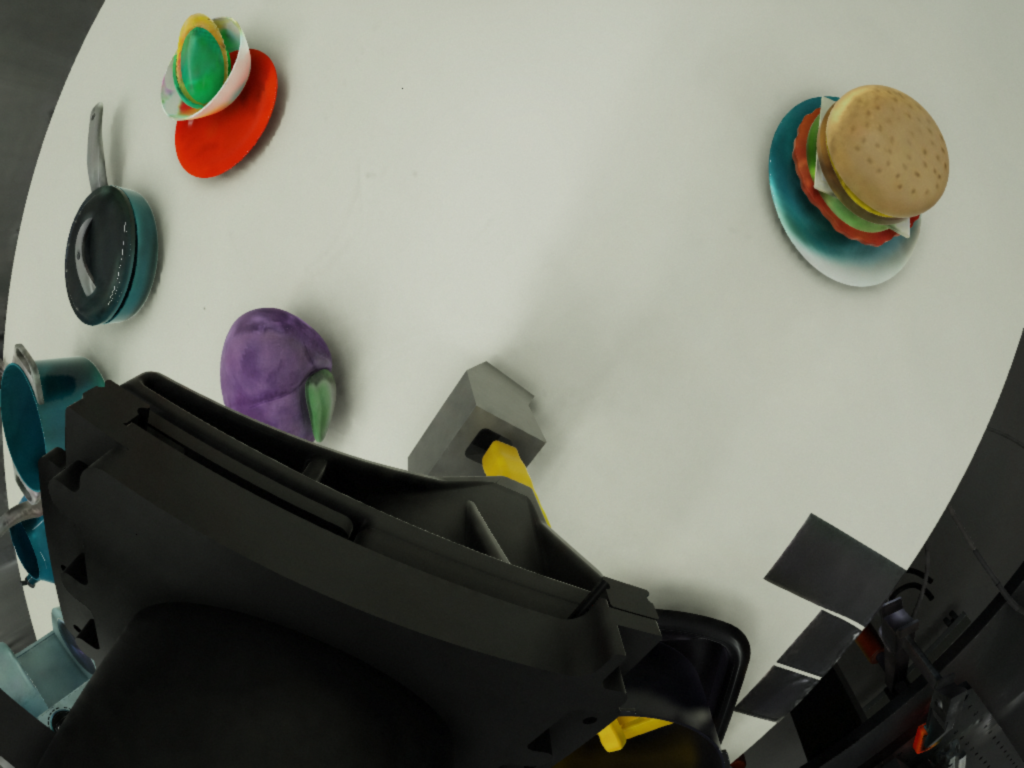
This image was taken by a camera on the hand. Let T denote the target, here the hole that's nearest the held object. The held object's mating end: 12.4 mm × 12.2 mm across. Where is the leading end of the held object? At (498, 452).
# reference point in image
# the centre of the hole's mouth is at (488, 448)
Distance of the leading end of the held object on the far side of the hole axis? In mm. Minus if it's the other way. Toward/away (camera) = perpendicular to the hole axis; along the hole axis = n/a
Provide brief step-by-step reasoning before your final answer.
Leading end at (498, 452), hole at (488, 448)
Gap along the axis ≈ 1.8 mm
Pushed straight in, it lands at (497, 449)
Its miss has a component of 3.3 px away from the camera
Scale that way ≈ 2.05 px/mm
Offset = 3.3 / 2.05 = 1.6 mm
Answer: 1.6
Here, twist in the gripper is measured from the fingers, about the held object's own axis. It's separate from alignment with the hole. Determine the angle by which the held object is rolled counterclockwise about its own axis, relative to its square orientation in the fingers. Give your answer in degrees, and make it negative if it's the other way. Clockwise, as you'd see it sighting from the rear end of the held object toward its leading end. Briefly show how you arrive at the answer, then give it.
Across its leading end, its midline runs from (492, 461) to (505, 441)
Square in the fingers, that would run from (492, 462) to (504, 441)
So it's rolled about 2° clockwise
Answer: -2
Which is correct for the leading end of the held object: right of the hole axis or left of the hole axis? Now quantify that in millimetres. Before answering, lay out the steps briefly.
Leading end at (498, 452), hole at (488, 448)
Gap along the axis ≈ 1.8 mm
Pushed straight in, it lands at (497, 449)
Its miss has a component of 8.6 px right
Scale that way ≈ 2.45 px/mm
Offset = 8.6 / 2.45 = 3.5 mm
Answer: right, 3.5 mm
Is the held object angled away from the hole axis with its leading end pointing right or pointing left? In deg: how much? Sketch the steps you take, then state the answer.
Leading end at (498, 452)
10 mm back along its center line: (503, 465)
If it were straight, that would be at (502, 465)
The difference has a component of 0.4 px right
At about 2.58 px/mm, that's 0.4 / 2.58 = 0.2 mm
Its rear end leans asin(0.2 / 10) = 1° that way, so its leading end points left
Answer: left, 1°
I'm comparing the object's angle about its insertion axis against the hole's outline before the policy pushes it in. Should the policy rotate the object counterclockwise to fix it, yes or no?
No.
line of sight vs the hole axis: 33°
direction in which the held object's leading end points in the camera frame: [-0.21, -0.41, 0.89]
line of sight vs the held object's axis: 34°
